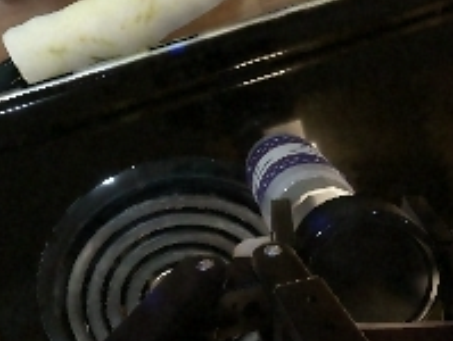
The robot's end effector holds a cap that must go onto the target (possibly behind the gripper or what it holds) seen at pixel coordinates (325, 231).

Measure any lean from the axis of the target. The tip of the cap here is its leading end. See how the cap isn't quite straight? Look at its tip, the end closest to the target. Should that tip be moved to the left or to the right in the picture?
Left
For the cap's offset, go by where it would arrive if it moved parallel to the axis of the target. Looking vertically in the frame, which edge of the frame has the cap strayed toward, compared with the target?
The top edge
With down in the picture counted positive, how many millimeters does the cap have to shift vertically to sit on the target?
5.6 mm
